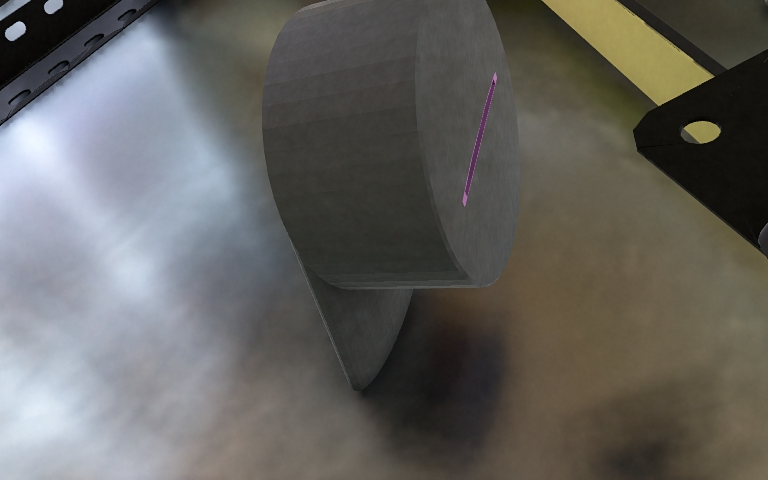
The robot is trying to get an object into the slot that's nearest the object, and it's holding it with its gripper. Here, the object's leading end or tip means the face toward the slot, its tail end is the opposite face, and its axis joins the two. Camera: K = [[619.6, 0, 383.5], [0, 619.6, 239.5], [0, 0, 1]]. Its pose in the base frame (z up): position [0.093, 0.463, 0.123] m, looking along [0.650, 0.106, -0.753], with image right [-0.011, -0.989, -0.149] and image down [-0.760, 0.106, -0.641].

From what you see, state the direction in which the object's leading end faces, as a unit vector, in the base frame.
[0.43, 0.88, -0.20]
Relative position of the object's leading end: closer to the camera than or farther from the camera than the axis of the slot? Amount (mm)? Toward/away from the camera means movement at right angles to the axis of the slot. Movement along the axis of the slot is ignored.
closer, 2.6 mm
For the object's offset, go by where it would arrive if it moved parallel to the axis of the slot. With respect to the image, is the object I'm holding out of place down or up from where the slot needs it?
down
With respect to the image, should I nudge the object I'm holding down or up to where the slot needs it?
up
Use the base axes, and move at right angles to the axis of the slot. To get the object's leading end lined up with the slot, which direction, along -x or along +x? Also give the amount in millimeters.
+x, 4.2 mm
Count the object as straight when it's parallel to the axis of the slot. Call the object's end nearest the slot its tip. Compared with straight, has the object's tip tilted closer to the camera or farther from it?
Farther from the camera.
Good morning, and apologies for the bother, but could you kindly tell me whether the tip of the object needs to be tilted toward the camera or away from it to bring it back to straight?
Toward
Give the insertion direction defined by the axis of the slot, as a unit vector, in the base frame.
[0.26, 0.93, -0.24]
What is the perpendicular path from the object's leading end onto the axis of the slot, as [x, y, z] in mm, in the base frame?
[4.2, -0.9, 1.0]
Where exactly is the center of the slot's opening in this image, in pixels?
(480, 132)
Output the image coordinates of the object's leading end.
(632, 130)
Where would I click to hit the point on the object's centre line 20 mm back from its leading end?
(755, 132)
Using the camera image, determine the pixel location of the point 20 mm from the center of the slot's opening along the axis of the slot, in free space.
(577, 119)
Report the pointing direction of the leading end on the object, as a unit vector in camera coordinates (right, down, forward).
[-0.84, -0.10, 0.53]
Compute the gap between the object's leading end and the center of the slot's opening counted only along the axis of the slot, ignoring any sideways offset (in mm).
30.2 mm
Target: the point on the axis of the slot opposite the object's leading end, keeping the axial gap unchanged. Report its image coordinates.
(632, 111)
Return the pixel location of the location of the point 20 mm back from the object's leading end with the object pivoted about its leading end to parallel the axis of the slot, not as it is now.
(755, 116)
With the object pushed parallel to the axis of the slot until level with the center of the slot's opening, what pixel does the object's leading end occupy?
(478, 149)
